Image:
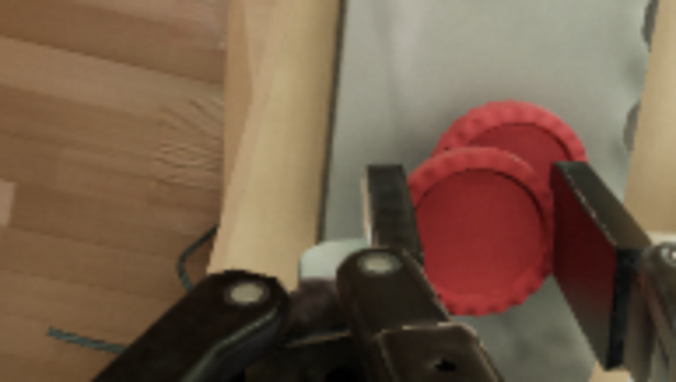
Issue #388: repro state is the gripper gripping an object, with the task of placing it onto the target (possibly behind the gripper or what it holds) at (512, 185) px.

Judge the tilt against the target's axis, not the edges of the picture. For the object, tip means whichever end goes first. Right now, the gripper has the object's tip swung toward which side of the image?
Right
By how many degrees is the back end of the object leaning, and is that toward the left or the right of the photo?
4.9°, toward the left.
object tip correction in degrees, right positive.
-4.9
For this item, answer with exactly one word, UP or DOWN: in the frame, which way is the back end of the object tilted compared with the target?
UP
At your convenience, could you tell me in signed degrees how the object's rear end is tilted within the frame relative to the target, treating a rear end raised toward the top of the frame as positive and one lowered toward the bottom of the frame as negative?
+4.5°
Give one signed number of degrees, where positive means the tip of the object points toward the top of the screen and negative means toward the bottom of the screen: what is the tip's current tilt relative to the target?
-4.5
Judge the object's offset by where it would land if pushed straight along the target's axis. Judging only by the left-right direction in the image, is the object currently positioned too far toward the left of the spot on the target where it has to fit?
Yes
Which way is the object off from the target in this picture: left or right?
left
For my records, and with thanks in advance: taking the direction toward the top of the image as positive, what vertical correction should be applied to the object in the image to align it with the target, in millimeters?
+5.9 mm
